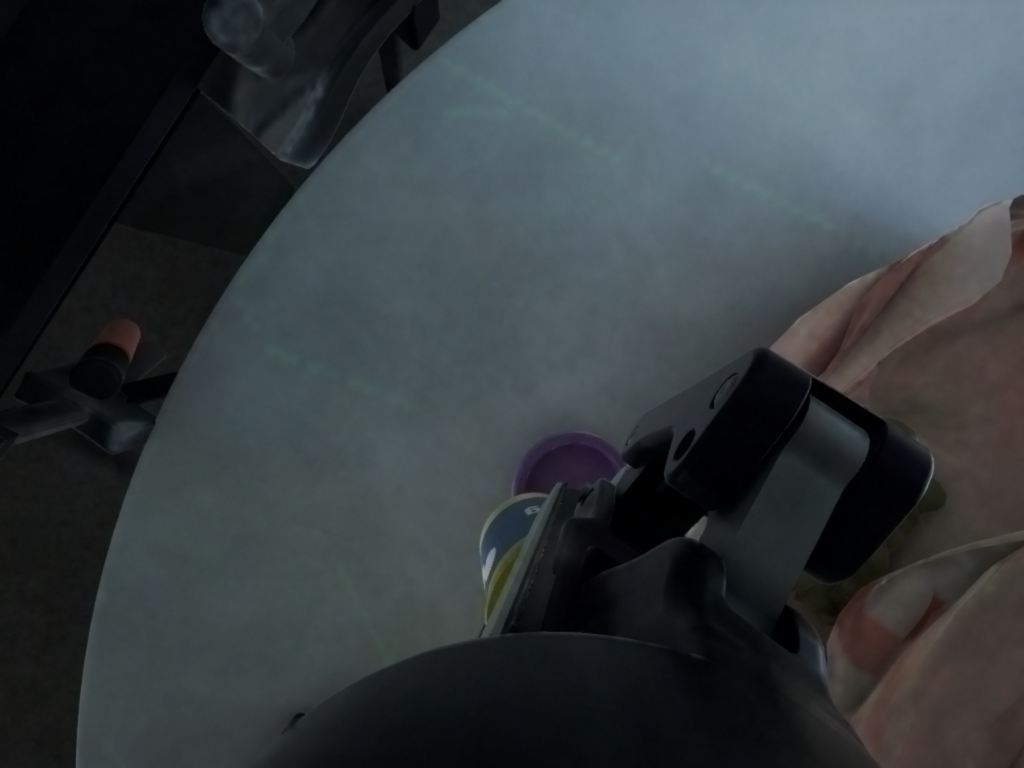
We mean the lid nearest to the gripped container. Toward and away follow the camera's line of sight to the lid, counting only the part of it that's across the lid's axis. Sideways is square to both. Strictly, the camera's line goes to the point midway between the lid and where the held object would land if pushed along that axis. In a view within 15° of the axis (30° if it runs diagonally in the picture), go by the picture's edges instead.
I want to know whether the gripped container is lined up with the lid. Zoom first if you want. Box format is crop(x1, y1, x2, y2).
crop(270, 350, 660, 740)
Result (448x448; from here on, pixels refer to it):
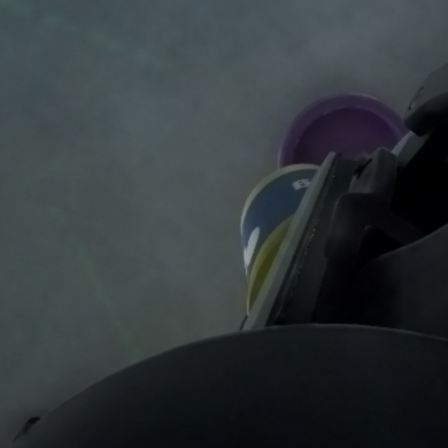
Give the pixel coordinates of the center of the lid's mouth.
(350, 166)
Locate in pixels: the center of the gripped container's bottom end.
(299, 220)
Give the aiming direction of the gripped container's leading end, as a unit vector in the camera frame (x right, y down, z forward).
[-0.17, -0.13, 0.98]
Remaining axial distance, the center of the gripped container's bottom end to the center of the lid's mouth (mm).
25 mm
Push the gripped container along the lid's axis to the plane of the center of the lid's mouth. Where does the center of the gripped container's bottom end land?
(286, 191)
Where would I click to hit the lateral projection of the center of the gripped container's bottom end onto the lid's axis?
(370, 191)
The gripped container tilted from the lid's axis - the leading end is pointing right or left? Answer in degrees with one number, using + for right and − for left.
-1
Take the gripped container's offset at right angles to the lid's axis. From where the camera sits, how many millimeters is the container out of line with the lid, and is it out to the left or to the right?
24 mm, to the left
